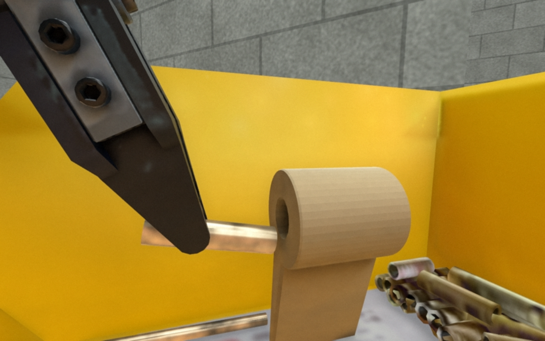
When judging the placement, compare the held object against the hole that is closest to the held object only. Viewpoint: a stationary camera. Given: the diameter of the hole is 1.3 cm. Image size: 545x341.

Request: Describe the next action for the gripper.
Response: Tilt the held object's rear end 10° down in the image and 5° away from the camera, pivoting on its leading end. Shift the held object 7 mm up in the image and 2 mm towards the camera. Then slide it straight in.
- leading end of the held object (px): (272, 240)
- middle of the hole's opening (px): (281, 217)
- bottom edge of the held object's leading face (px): (271, 253)
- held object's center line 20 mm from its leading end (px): (208, 234)
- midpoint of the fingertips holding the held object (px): (203, 248)
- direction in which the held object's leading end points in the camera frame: [0.93, 0.17, 0.31]
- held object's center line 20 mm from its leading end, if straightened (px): (207, 246)
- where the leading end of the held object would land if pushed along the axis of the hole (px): (281, 239)
